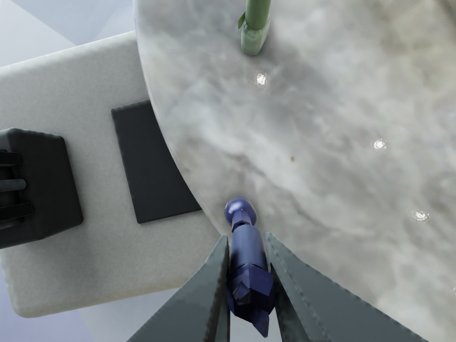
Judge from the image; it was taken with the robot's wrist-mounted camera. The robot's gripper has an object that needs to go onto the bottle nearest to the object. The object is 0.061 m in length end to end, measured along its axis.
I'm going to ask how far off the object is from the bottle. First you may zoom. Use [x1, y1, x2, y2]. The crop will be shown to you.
[200, 190, 320, 310]
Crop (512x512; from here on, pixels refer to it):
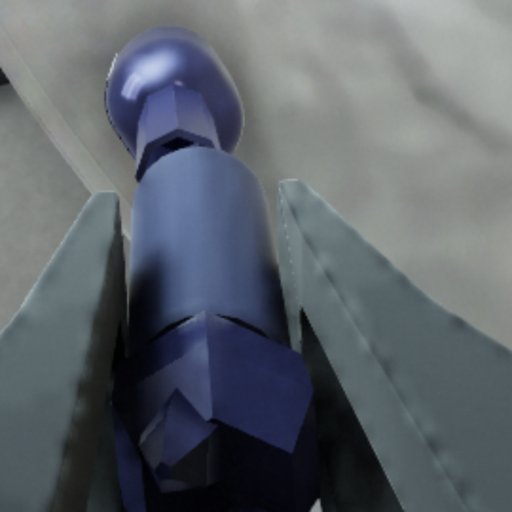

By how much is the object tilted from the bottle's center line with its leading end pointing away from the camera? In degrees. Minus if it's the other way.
-8

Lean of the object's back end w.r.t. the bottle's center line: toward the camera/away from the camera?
away

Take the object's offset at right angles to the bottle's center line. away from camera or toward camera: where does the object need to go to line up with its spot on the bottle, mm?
away from camera, 0.7 mm

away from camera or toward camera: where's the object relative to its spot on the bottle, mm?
toward camera, 0.7 mm

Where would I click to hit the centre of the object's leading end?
[199, 210]

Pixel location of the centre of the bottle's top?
[180, 173]

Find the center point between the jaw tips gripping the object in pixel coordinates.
[199, 225]

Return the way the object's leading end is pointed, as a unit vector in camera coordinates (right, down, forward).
[0.05, -0.16, 0.99]

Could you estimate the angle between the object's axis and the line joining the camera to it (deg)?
27

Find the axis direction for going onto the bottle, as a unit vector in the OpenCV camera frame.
[0.05, -0.03, 1.00]

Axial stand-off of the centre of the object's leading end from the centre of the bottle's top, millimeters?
20.8 mm

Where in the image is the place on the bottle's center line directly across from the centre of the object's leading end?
[183, 215]

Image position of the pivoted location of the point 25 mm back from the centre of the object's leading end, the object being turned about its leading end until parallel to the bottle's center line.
[207, 279]
